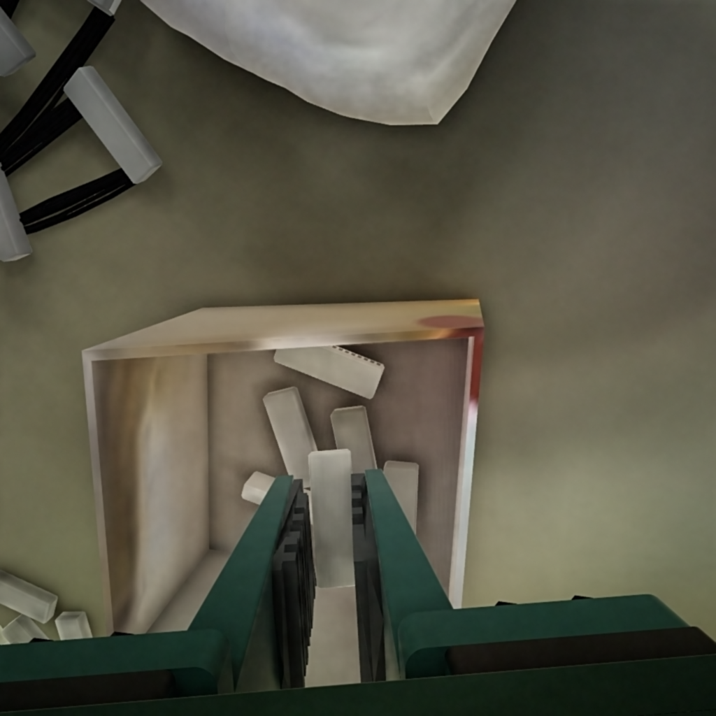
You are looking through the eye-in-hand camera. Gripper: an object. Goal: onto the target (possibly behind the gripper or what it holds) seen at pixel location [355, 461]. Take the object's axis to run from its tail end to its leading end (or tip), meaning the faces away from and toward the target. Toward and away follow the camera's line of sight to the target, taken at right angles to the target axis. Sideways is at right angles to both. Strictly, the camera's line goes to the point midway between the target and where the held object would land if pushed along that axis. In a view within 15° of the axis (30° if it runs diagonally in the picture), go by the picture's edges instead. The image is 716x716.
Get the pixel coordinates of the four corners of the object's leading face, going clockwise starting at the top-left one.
[309, 451], [350, 448], [360, 579], [318, 583]
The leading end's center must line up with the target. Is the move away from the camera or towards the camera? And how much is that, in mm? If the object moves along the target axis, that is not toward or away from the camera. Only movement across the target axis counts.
Away, 1 mm
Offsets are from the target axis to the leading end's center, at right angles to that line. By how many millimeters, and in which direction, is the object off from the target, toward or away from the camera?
1 mm toward the camera
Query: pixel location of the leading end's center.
[334, 515]
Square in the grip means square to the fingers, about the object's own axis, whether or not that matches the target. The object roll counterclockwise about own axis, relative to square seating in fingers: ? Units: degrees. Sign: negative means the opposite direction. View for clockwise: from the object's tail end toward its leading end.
1
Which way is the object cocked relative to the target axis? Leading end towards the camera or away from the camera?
Away
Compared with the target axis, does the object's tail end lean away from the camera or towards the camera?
Towards
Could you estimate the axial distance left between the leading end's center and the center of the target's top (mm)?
34 mm
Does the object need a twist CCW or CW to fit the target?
It needs a 5° twist CCW.
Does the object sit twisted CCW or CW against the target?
It sits twisted 5° CW.
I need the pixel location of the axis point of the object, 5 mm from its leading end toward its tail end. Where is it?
[333, 518]
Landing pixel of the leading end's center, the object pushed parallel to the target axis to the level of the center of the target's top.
[358, 458]
